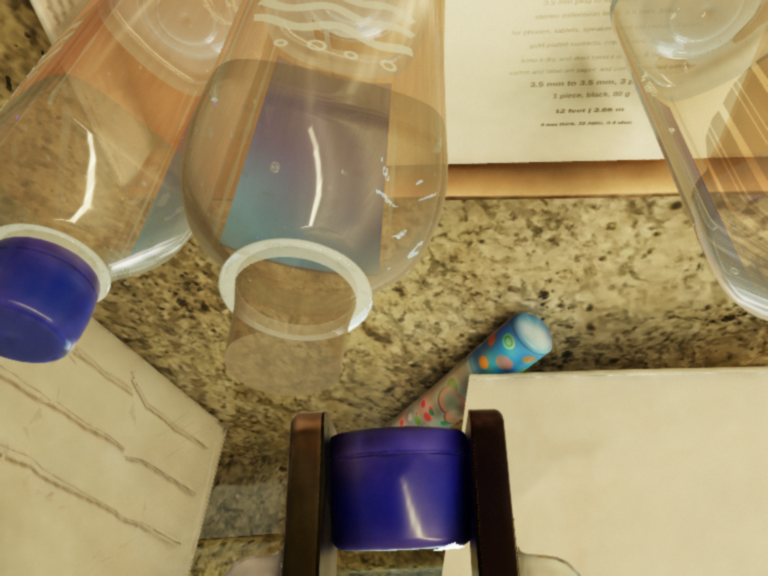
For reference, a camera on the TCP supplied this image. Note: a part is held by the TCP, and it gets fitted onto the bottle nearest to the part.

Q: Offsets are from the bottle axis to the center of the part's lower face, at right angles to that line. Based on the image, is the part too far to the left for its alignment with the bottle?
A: No

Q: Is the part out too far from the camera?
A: Yes

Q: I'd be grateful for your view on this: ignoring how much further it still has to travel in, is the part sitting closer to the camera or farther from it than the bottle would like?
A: farther

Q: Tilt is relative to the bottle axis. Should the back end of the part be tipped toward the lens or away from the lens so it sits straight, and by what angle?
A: Toward the lens, 19°

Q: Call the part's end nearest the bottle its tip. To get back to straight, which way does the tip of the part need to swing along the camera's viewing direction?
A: Away from the camera

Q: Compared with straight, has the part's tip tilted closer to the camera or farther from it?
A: Closer to the camera.

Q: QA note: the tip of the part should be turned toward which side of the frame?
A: Right
